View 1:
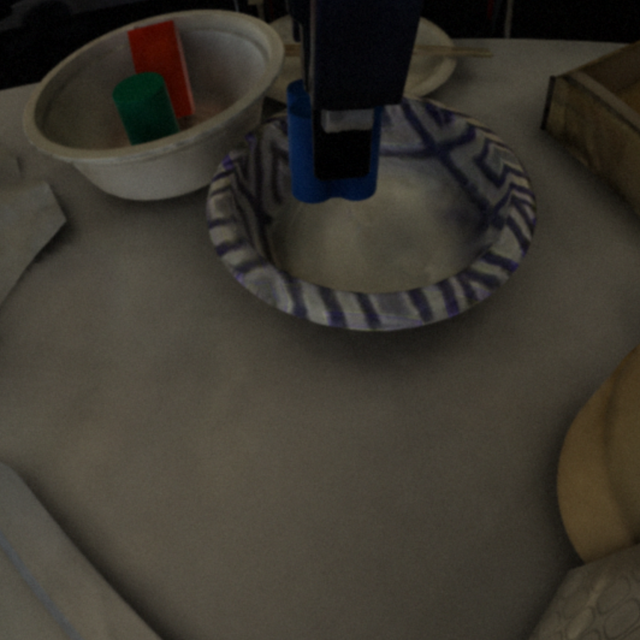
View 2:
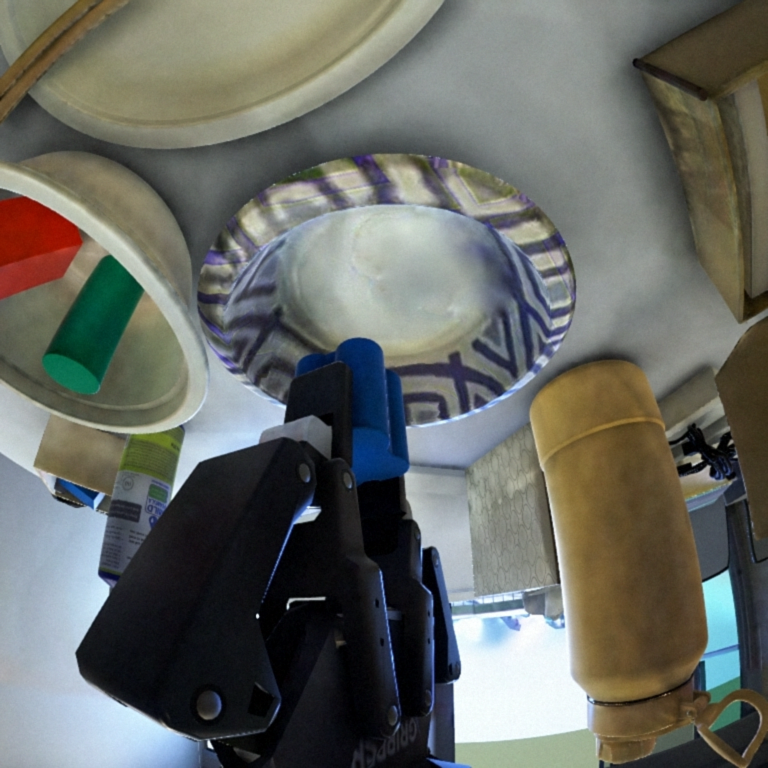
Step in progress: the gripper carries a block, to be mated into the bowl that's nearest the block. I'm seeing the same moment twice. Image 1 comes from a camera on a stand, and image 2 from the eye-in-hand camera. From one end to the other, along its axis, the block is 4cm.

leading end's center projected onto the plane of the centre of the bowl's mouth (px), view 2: [349, 365]
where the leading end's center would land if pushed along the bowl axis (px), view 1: [332, 185]
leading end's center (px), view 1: [331, 176]
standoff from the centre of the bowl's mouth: 5.3 mm
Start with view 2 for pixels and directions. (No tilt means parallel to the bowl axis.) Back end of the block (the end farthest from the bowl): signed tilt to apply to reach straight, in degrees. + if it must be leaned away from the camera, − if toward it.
8°
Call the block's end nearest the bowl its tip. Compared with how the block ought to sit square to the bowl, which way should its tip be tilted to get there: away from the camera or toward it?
Toward it
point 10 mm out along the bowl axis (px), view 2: [388, 371]
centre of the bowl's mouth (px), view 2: [387, 350]
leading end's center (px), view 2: [349, 376]
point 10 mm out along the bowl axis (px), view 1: [371, 159]
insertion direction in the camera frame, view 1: [0.12, 0.64, 0.75]
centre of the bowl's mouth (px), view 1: [371, 176]
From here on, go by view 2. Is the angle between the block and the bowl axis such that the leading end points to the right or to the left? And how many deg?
left, 1°
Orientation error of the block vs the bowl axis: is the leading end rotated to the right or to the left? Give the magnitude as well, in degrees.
left, 1°
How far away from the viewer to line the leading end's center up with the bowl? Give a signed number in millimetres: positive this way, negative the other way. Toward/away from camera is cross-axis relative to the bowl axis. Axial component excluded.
-10.5
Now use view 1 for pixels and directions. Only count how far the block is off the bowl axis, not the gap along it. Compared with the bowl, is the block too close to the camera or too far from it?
Too close
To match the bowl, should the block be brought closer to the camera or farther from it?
Farther
